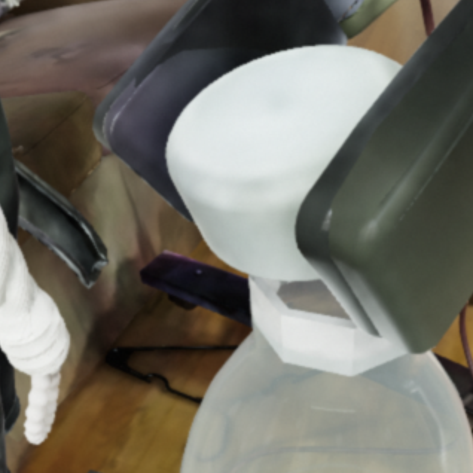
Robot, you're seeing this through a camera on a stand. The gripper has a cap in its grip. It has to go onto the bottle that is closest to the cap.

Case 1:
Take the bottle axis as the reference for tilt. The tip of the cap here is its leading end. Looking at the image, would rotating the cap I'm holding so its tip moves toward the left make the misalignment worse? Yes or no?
No

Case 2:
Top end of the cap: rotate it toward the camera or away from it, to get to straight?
Away

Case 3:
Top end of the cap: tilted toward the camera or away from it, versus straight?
Toward

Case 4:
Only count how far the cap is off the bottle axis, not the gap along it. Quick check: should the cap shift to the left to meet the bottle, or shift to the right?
It should shift to the right.

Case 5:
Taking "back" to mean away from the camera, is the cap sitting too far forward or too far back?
too far forward

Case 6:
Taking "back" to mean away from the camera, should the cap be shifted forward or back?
back

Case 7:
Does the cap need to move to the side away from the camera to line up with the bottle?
Yes
